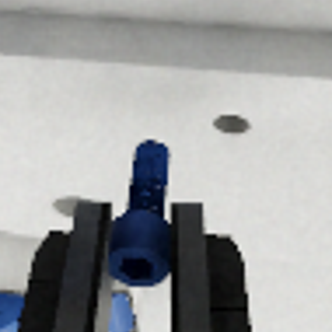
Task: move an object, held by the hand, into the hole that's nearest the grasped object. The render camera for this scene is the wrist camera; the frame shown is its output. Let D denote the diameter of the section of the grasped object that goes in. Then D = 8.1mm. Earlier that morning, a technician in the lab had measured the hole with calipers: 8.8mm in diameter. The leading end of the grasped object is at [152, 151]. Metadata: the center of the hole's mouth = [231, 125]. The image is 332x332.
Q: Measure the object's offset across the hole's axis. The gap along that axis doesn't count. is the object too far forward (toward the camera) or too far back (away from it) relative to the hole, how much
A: too far forward, 4.3 mm

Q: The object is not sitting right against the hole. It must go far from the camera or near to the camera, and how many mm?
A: Far from the camera, by 4.3 mm.

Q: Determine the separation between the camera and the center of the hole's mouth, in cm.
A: 17.9 cm

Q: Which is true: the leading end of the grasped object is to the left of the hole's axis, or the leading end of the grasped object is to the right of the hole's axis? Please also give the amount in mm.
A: left, 17.8 mm

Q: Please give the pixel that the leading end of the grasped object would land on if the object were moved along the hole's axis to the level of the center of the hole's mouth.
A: [157, 108]

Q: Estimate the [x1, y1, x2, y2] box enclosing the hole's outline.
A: [213, 115, 250, 134]

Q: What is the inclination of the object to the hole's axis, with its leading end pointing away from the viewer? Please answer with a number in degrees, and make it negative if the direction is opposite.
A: 15.2

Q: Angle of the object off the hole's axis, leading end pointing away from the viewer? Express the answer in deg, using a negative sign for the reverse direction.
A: 15.2

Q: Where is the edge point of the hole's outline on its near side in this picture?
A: [232, 115]
